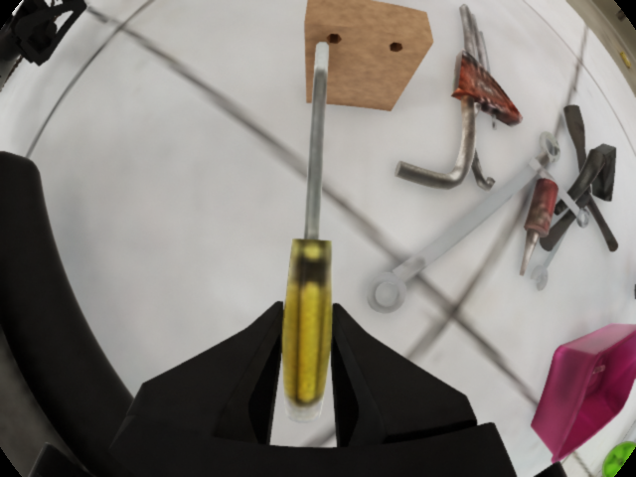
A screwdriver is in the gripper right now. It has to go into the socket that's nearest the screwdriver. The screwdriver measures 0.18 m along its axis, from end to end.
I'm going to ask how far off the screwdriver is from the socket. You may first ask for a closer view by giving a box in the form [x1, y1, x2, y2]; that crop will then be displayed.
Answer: [270, 10, 370, 110]
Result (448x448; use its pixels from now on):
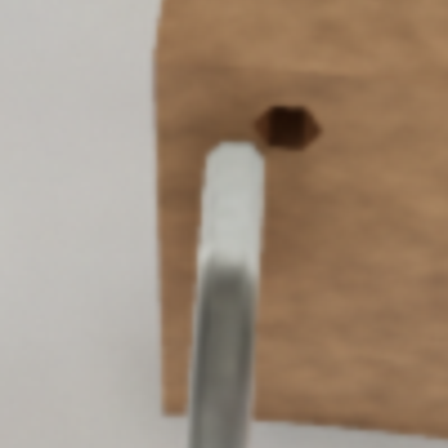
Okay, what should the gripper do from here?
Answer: Shift the screwdriver 5 mm to the right and 4 mm toward the viewer. Then slide it straight in.
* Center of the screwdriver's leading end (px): (235, 157)
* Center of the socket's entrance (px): (287, 128)
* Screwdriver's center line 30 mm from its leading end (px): (221, 360)
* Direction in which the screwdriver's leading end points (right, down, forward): [0.06, -1.00, 0.03]
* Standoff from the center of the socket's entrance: 2 mm
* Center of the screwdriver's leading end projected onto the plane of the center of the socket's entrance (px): (236, 146)
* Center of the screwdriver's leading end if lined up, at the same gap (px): (287, 140)
